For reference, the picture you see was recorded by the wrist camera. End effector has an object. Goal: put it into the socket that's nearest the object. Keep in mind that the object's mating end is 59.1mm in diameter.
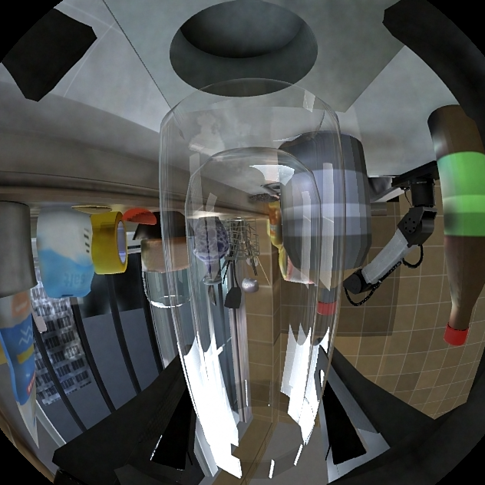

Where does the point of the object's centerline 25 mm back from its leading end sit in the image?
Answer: (252, 189)
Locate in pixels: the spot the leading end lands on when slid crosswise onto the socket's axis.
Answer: (249, 123)
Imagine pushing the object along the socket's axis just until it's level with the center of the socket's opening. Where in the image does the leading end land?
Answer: (244, 54)
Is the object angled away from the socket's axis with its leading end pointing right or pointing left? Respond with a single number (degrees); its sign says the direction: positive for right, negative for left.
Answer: 1
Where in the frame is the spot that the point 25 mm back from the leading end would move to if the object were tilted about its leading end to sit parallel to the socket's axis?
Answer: (253, 188)
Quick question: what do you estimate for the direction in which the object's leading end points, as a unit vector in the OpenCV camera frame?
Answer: [-0.04, -0.99, -0.16]
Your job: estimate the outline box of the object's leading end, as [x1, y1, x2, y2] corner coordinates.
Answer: [170, 75, 328, 143]
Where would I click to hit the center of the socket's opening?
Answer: (244, 58)
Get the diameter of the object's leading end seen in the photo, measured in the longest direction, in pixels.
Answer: 158
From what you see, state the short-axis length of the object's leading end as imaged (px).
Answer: 69
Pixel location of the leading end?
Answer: (249, 119)
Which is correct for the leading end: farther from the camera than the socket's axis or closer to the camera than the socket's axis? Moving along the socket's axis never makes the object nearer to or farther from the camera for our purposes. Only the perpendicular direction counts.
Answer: closer
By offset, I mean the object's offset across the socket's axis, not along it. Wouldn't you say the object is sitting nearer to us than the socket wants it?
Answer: Yes
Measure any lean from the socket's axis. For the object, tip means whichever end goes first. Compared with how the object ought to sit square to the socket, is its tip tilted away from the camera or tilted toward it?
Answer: Toward it
